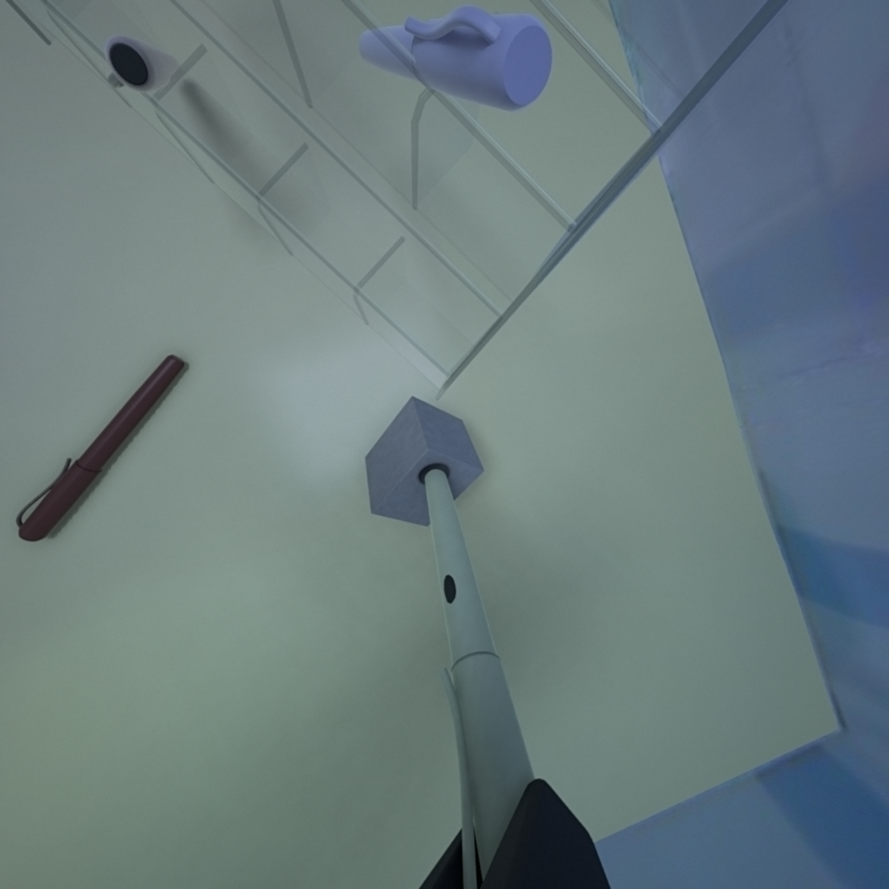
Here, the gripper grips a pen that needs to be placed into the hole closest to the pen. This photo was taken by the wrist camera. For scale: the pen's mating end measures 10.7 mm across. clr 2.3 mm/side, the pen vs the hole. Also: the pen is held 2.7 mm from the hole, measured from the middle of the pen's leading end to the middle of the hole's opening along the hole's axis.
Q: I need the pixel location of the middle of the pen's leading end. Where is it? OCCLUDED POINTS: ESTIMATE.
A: [435, 475]

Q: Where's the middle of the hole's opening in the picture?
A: [434, 474]

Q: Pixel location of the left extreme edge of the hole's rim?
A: [418, 479]

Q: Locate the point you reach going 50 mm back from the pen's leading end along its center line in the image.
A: [453, 560]

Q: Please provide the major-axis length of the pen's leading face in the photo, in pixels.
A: 20 px

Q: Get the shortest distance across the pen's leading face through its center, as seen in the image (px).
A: 16 px

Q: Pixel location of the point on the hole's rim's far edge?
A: [436, 484]

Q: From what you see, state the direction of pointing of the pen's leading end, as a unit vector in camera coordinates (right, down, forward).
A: [-0.15, -0.51, 0.85]

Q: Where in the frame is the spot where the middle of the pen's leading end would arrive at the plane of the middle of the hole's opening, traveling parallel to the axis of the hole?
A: [433, 471]

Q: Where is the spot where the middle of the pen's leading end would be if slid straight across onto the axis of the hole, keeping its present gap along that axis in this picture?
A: [435, 478]

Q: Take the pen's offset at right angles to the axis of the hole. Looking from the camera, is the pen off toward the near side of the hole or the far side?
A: Near side

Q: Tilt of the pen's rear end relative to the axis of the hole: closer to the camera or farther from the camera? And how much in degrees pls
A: closer, 13 deg

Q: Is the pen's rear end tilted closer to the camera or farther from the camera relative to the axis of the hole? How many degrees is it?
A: closer, 13 deg

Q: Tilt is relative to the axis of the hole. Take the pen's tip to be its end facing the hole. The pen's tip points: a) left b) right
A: b

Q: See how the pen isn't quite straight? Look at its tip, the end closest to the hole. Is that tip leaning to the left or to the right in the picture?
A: Right
